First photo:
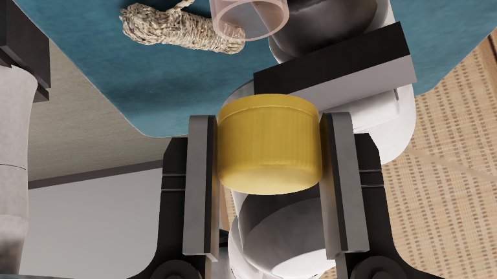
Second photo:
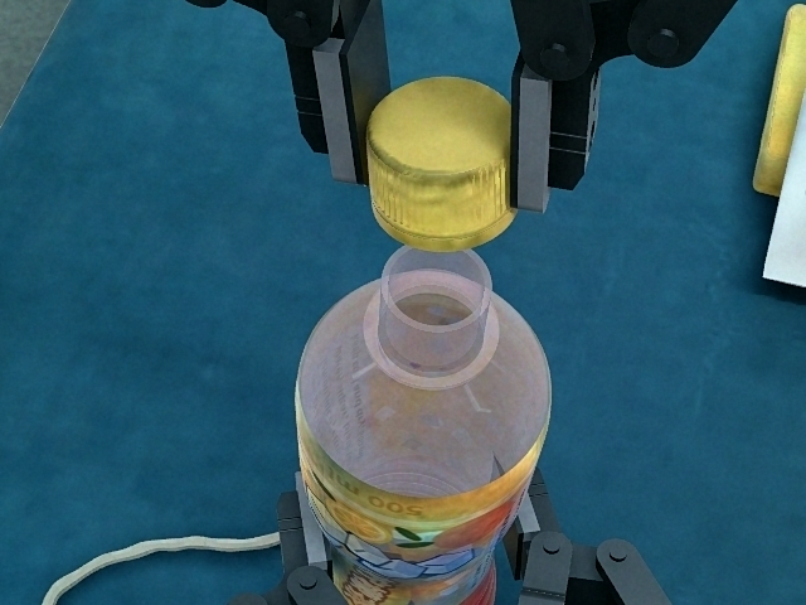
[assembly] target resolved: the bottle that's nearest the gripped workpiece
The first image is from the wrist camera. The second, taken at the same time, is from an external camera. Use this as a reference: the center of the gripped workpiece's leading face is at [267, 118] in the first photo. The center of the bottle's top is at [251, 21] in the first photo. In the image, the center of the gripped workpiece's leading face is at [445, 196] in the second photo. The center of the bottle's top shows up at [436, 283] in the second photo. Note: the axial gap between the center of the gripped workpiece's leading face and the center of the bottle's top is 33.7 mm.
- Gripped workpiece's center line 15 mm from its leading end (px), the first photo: [269, 164]
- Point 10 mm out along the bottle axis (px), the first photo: [256, 49]
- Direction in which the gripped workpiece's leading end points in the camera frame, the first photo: [-0.01, -0.92, 0.39]
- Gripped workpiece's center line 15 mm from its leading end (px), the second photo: [442, 143]
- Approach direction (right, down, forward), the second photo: [-0.05, 0.51, 0.86]
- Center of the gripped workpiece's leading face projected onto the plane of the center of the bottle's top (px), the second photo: [434, 282]
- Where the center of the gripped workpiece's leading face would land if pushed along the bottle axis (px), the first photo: [249, 21]

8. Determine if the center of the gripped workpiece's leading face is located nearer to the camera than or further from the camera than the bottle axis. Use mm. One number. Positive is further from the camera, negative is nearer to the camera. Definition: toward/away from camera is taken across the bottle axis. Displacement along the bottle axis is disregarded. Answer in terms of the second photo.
0.2

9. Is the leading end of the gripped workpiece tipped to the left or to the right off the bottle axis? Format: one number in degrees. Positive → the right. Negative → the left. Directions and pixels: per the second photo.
8

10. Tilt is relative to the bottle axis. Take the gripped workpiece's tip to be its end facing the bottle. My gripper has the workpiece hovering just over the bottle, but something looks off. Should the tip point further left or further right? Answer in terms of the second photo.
Further left.

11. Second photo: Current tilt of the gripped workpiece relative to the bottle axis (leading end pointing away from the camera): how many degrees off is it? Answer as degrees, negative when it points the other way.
-8

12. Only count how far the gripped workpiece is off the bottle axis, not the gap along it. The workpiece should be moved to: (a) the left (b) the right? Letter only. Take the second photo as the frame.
b
